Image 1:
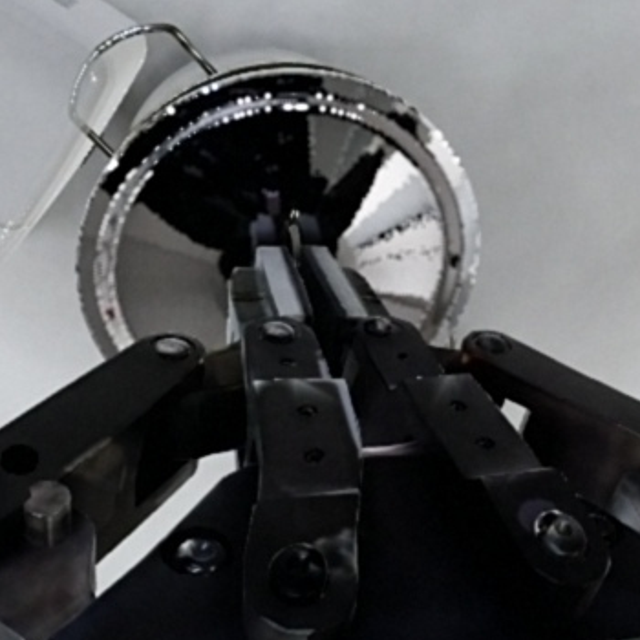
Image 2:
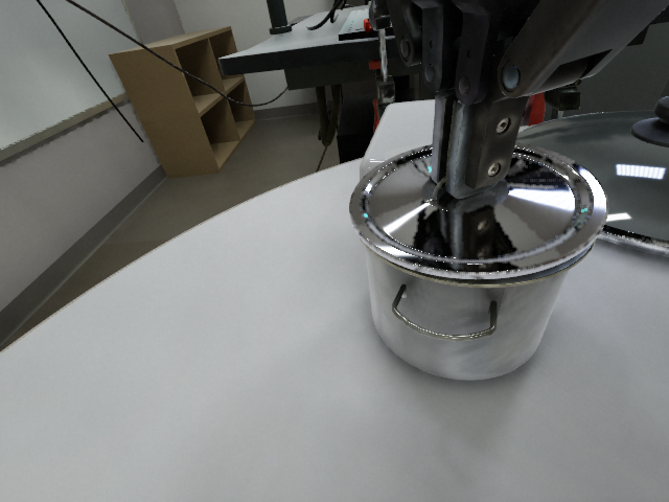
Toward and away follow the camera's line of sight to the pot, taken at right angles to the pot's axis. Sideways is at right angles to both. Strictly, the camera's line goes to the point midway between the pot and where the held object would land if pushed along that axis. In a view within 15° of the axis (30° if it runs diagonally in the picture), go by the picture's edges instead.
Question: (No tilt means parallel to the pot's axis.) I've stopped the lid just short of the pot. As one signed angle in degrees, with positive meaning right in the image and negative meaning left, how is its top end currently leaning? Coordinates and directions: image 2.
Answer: -2.4°

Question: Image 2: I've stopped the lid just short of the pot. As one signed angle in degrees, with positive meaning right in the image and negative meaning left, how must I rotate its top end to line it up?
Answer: 2.4°

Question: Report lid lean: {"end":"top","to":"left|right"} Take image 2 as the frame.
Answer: {"end":"top","to":"left"}

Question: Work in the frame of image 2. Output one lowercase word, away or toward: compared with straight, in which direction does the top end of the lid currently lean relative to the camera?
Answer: toward

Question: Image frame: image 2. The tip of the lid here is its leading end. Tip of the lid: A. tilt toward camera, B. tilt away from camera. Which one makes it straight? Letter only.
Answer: A
